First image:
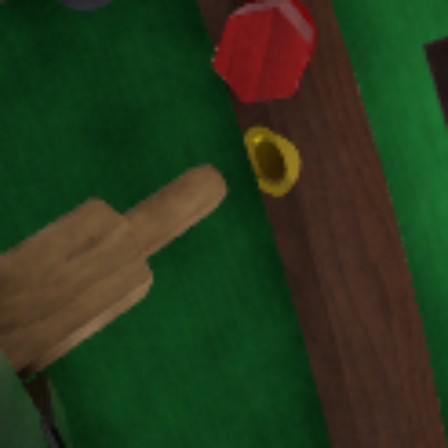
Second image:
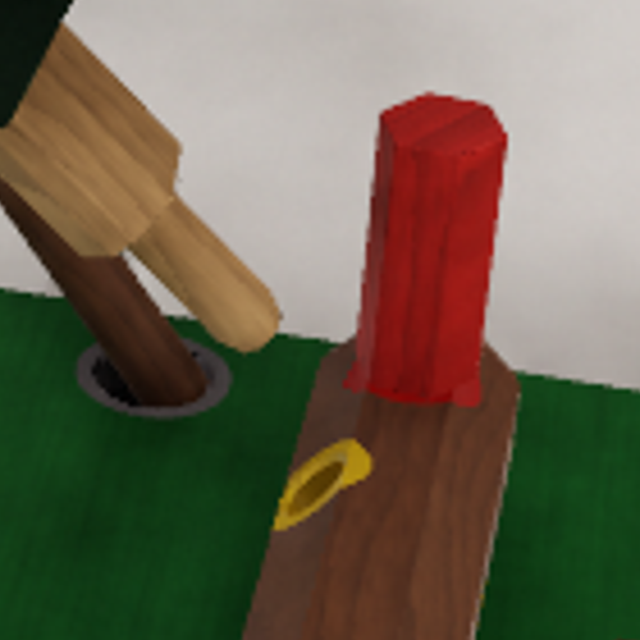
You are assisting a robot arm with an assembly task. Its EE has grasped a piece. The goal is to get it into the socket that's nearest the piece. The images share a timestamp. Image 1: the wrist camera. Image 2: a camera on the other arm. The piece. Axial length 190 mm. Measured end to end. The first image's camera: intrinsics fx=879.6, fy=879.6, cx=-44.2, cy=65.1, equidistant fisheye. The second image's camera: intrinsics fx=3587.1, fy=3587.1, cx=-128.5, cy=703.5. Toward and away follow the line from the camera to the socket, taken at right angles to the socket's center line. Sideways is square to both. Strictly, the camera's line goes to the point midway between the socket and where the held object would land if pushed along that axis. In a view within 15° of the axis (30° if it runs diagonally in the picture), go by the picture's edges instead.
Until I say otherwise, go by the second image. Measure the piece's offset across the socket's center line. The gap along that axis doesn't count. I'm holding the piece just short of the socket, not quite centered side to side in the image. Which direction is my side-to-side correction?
Leftward.
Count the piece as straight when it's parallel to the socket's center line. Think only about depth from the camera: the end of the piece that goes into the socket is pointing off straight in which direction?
Away from the camera
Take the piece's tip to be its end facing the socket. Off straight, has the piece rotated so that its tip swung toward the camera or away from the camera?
Away from the camera
